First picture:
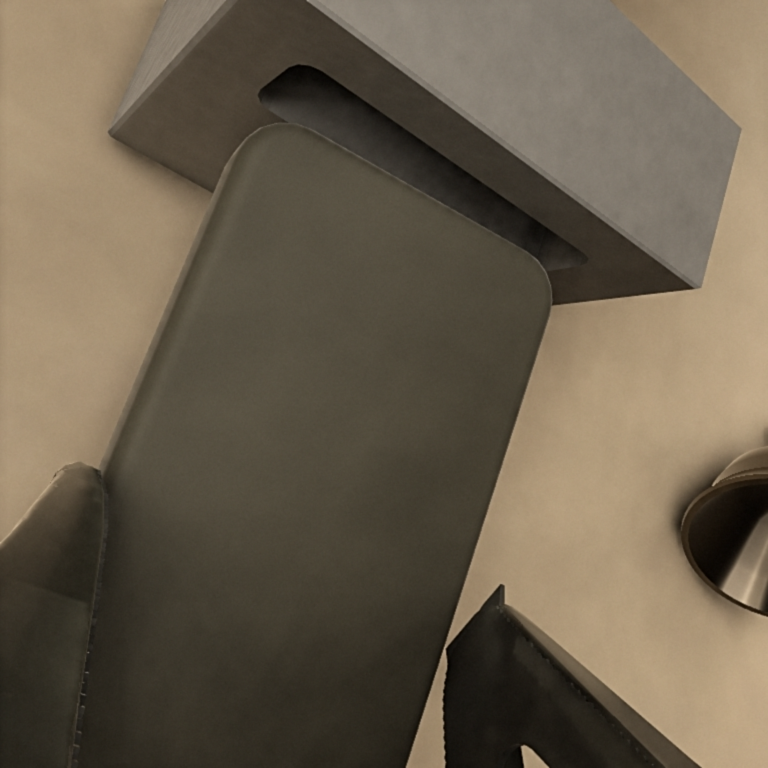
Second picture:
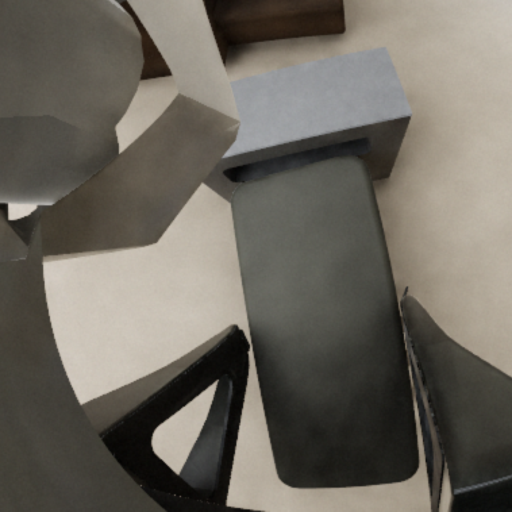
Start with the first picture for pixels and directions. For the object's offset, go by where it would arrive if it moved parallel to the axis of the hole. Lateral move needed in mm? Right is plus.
2.6 mm

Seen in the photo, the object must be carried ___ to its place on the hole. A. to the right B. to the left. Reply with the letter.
A

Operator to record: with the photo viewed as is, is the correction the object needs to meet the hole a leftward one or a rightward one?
Rightward

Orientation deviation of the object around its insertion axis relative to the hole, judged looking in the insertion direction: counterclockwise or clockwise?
counterclockwise

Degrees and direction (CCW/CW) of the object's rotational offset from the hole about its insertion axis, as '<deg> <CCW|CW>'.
8 CCW

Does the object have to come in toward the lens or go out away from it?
in
